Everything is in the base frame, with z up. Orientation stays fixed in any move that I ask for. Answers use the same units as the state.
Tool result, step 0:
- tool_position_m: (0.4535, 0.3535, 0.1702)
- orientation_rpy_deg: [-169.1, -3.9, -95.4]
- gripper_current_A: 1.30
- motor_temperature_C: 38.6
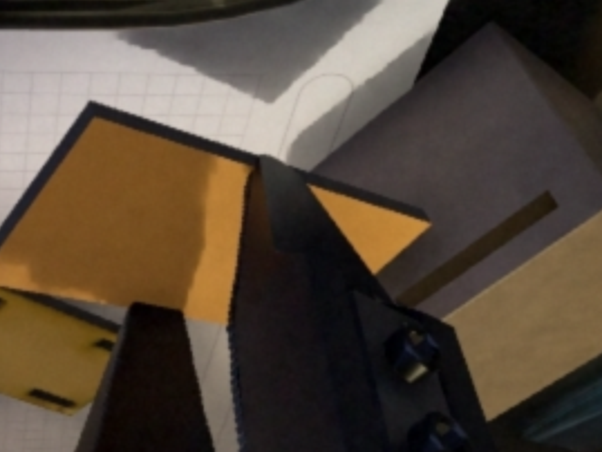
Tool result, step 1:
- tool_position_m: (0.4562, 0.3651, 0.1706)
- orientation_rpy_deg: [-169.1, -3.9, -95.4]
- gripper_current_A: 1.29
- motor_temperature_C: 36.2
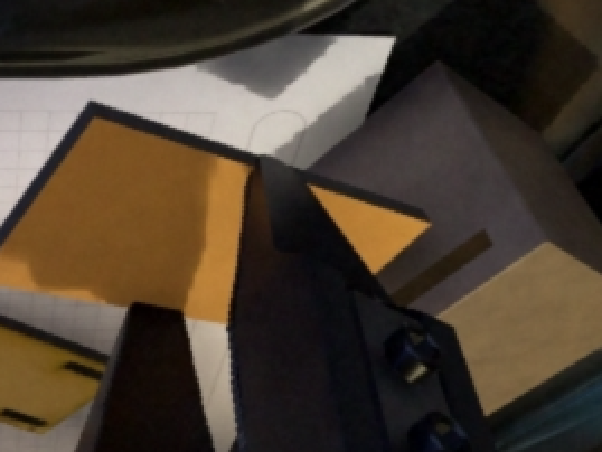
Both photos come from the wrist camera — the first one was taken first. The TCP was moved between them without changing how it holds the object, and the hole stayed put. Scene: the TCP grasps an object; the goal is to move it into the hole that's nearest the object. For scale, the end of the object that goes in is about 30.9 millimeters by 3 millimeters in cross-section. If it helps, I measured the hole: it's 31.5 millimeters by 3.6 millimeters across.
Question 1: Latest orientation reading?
[-169.1, -3.9, -95.4]
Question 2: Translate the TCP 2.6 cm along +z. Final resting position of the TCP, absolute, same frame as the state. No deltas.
(0.4562, 0.3651, 0.1966)
